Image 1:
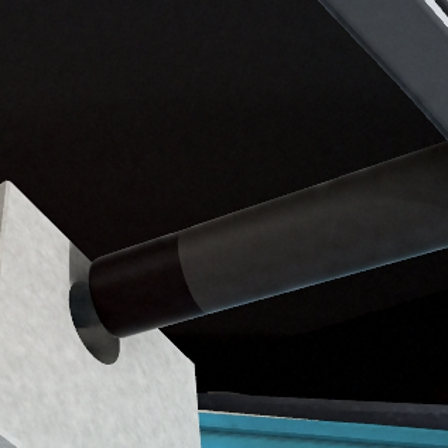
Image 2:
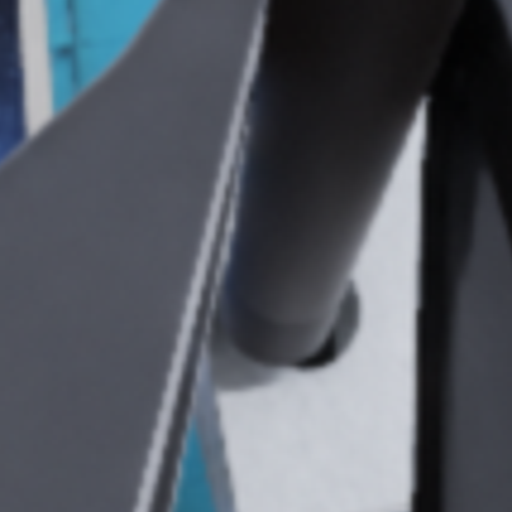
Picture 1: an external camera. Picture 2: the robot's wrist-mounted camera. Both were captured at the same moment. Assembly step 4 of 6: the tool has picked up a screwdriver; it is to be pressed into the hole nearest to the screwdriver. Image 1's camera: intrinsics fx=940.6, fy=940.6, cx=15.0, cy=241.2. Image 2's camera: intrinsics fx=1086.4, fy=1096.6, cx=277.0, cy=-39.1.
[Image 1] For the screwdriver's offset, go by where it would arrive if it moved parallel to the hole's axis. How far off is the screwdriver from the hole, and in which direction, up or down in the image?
3 mm up
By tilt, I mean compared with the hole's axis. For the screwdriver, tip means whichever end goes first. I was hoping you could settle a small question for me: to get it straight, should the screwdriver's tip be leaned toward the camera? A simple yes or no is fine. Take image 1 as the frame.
No
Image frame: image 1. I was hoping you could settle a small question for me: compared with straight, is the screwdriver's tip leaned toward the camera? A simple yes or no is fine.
Yes
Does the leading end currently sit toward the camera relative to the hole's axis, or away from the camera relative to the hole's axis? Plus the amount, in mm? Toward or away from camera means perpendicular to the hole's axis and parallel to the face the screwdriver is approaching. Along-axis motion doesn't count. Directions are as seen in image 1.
away, 3 mm
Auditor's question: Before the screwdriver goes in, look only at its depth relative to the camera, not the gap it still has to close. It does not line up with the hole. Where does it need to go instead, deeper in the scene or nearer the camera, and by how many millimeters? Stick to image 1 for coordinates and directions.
Nearer the camera, 3 mm
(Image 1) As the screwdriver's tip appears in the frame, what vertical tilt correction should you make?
Tip tilted down
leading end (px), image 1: [106, 299]
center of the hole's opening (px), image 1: [94, 322]
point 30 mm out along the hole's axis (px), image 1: [231, 263]
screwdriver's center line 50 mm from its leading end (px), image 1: [360, 221]
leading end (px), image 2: [276, 311]
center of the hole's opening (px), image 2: [303, 308]
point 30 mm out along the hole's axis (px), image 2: [327, 254]
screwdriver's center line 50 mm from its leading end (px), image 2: [318, 155]
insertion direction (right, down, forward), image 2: [-0.08, 0.50, 0.86]
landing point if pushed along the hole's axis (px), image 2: [274, 315]
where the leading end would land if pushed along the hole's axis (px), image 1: [94, 304]
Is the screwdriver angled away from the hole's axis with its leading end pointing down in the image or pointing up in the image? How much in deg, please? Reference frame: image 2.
down, 7°
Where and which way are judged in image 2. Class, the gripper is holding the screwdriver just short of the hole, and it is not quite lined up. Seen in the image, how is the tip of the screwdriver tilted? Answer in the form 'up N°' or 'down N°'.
down 7°
